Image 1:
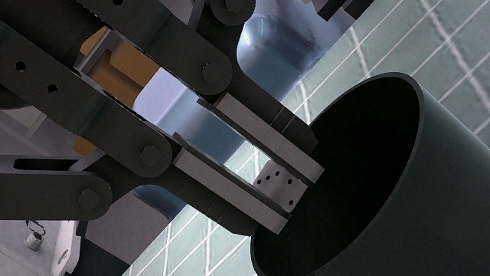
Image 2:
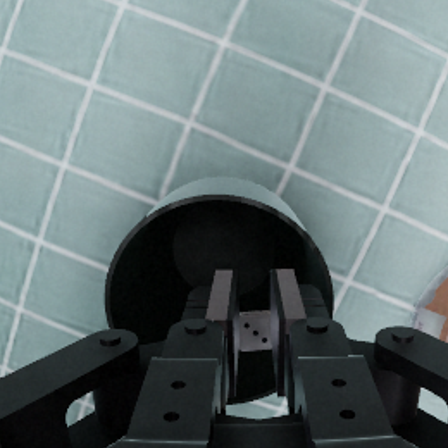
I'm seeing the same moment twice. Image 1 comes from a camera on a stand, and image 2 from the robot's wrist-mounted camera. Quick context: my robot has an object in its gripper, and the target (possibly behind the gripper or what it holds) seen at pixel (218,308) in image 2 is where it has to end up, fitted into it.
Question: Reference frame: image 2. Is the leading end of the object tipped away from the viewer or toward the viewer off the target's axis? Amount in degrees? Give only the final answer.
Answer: Away, 17.8°
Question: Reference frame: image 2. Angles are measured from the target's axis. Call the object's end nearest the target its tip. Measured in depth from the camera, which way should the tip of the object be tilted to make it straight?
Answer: Toward the camera
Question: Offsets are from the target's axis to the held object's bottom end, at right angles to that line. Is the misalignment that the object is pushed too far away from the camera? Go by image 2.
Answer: Yes
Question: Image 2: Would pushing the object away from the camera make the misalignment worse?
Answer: Yes
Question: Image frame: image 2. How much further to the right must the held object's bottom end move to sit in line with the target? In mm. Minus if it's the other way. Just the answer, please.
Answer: -12
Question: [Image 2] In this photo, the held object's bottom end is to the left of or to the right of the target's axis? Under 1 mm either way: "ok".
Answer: Right
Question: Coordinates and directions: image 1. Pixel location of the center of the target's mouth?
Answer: [330, 174]
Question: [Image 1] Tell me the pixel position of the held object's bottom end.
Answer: [290, 193]
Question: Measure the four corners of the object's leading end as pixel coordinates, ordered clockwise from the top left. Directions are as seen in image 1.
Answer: [290, 172], [311, 184], [291, 215], [270, 202]
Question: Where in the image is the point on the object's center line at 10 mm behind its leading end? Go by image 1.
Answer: [270, 179]
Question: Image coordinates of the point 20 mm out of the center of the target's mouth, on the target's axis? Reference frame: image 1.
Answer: [280, 138]
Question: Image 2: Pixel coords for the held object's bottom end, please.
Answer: [255, 327]
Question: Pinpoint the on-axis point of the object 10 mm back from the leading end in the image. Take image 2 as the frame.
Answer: [255, 332]
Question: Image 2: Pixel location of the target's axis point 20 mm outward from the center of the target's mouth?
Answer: [215, 335]
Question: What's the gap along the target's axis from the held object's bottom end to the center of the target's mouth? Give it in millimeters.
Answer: 5 mm
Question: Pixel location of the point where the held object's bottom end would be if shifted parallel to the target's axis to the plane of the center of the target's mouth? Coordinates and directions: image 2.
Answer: [254, 321]
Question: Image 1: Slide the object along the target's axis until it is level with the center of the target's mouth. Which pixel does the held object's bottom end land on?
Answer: [302, 201]
